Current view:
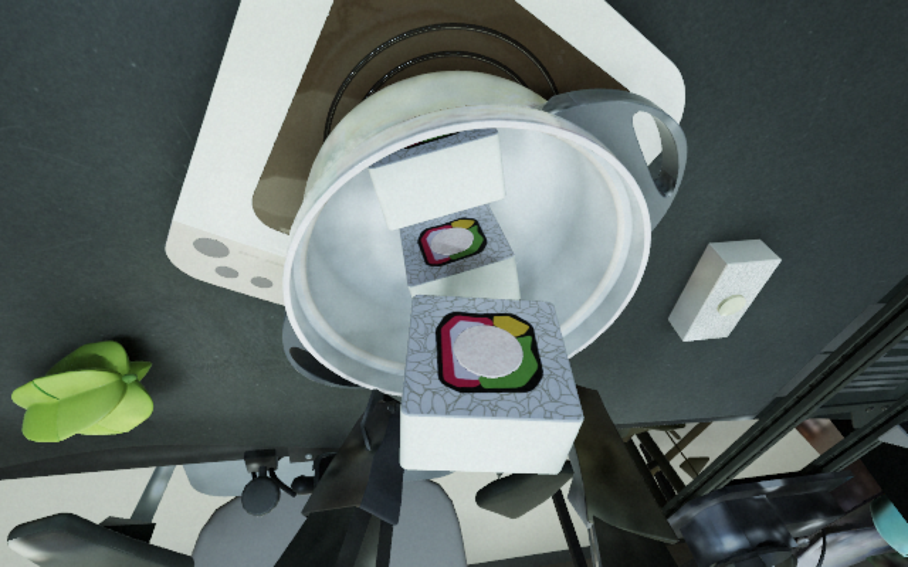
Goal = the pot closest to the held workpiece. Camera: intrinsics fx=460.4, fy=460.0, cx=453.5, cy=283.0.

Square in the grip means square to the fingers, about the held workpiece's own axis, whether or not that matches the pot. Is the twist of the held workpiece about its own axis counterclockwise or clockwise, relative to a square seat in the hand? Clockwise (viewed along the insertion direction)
clockwise
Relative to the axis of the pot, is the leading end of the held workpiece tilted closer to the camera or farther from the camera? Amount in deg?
6 deg farther
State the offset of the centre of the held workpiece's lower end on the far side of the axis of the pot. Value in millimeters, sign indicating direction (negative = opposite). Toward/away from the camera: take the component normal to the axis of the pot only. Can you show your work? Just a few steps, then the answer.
Leading end at [479, 325], pot at [474, 294]
Gap along the axis ≈ 19.4 mm
Pushed straight in, it lands at [465, 278]
Its miss has a component of 18.2 px closer to the camera
Scale that way ≈ 2.27 px/mm
Offset = 18.2 / 2.27 = 8.0 mm
Answer: -8.0
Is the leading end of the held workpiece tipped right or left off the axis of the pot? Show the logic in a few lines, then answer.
Leading end at [479, 325]
30 mm back along its center line: [486, 420]
If it were straight, that would be at [507, 423]
The difference has a component of 19.5 px left
At about 4.44 px/mm, that's 19.5 / 4.44 = 4.4 mm
Its tail end leans asin(4.4 / 30) = 8° that way, so its leading end points right
Answer: right
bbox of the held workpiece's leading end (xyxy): [410, 293, 553, 354]
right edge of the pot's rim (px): [645, 244]
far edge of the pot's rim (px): [501, 386]
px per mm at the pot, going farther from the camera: 2.2
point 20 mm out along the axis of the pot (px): [489, 343]
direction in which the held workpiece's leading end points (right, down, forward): [-0.01, -0.63, 0.77]
